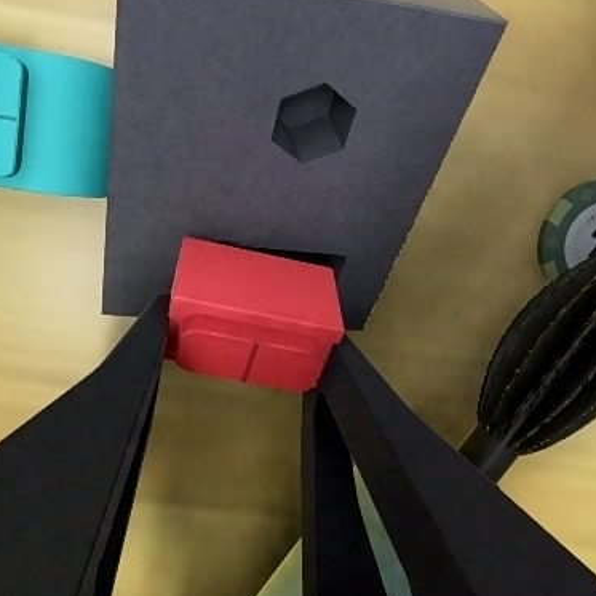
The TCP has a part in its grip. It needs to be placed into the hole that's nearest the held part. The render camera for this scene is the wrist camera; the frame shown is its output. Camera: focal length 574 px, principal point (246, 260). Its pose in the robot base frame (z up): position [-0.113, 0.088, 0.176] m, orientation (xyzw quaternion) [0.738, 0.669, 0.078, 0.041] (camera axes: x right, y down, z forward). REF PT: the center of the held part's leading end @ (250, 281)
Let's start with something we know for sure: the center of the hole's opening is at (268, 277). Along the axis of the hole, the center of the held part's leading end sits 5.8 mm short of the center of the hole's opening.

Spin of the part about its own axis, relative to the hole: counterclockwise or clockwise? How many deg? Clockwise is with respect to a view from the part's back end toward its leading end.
clockwise, 3 degrees
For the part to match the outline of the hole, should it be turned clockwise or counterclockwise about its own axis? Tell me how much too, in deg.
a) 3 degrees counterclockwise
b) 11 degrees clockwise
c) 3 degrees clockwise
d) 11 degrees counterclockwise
a
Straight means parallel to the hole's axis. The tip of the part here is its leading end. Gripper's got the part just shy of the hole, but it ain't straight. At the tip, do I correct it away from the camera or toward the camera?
Toward
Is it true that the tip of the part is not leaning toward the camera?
Yes
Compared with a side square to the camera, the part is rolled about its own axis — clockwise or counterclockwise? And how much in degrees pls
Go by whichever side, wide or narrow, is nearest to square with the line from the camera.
clockwise, 14 degrees
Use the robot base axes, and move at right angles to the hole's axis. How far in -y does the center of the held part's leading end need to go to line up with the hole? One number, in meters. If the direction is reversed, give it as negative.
-0.0044
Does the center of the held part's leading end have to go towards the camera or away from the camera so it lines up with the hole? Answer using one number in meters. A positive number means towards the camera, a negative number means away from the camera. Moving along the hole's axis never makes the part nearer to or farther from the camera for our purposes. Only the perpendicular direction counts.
-0.0050
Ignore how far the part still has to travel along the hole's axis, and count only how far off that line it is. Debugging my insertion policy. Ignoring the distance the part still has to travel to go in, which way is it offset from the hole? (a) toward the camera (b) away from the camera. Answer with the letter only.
a
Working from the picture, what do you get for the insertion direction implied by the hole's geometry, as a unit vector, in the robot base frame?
[-0.52, 0.00, -0.85]
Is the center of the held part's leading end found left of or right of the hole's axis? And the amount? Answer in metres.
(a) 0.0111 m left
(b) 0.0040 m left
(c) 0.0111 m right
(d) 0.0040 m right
b
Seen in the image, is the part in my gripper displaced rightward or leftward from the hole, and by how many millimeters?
Leftward, 4.0 mm
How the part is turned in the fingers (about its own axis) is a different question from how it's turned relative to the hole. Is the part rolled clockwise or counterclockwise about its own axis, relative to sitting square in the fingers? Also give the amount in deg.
clockwise, 3 degrees
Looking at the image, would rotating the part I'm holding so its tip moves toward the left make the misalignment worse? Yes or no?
No
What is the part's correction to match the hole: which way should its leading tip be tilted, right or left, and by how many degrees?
Left, 6 degrees
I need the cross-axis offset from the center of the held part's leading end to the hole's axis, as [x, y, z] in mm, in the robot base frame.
[4.0, 4.4, -2.4]
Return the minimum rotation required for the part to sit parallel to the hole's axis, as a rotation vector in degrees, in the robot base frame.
[-5, 6, 3]
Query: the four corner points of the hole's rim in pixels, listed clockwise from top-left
(202, 242), (347, 255), (326, 307), (191, 298)
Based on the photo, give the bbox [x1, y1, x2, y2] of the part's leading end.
[170, 235, 333, 323]
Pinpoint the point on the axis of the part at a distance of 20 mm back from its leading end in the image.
(249, 348)
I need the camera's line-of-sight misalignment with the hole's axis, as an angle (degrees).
43 degrees
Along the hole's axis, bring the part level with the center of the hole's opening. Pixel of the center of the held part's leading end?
(247, 264)
